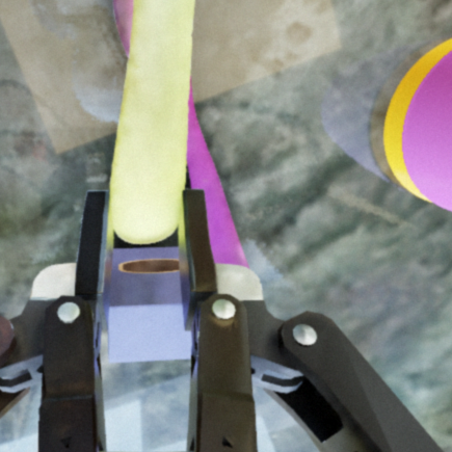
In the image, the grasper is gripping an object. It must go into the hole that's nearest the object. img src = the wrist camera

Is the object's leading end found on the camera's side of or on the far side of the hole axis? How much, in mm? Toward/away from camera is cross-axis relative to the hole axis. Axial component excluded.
Camera's side, 1.1 mm
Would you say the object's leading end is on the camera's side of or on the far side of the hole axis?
Camera's side
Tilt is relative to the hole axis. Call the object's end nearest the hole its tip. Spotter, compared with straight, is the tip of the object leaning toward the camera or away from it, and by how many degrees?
Away from the camera, 6°
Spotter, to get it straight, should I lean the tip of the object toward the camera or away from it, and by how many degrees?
Toward the camera, 6°
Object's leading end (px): x=144, y=242
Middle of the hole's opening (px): x=155, y=265
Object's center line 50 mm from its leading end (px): x=150, y=129
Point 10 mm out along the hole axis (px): x=157, y=248
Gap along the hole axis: 13.6 mm
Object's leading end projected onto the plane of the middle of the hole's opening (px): x=142, y=266
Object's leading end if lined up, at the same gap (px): x=158, y=241
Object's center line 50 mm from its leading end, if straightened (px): x=154, y=118
